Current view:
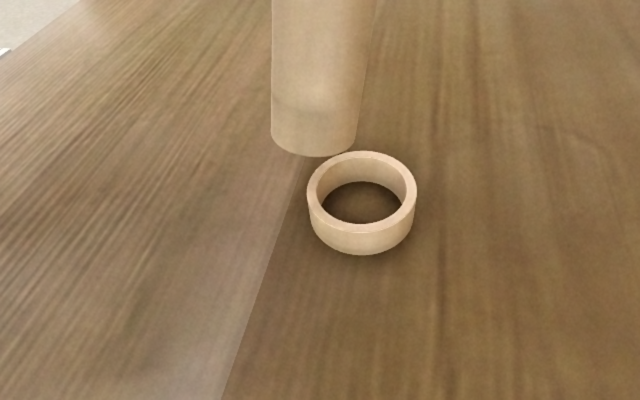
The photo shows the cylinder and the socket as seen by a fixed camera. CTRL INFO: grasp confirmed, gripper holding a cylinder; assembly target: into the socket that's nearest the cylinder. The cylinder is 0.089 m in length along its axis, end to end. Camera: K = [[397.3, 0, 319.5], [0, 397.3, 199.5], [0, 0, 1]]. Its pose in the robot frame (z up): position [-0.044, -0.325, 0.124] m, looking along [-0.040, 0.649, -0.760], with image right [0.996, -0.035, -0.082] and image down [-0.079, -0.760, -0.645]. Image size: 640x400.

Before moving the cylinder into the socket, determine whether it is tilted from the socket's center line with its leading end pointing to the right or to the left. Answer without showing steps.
left
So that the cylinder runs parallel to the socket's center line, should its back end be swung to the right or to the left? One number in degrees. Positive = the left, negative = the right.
9
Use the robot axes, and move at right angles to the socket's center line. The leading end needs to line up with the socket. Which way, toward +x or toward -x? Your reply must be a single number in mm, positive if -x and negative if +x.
-15.7
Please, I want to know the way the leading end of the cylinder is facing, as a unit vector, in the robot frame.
[-0.16, -0.14, -0.98]
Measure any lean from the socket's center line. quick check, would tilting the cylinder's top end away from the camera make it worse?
yes
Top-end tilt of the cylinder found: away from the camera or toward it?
The top end is tilted 8° away from the camera.
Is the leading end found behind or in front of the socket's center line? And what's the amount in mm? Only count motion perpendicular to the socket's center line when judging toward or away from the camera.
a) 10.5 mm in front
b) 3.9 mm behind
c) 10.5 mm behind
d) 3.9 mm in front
c
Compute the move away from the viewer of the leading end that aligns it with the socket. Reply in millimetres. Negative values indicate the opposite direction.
-10.5
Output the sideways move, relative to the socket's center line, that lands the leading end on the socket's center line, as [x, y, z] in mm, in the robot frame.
[15.7, -10.8, 0.0]
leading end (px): (313, 134)
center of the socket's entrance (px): (360, 188)
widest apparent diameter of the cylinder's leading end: 84 px
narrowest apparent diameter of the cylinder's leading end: 44 px
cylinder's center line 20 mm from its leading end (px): (317, 80)
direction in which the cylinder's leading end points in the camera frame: [-0.07, 0.75, 0.66]
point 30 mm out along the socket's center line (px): (360, 123)
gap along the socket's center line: 18.4 mm
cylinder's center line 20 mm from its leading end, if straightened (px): (307, 85)
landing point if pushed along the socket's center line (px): (317, 170)
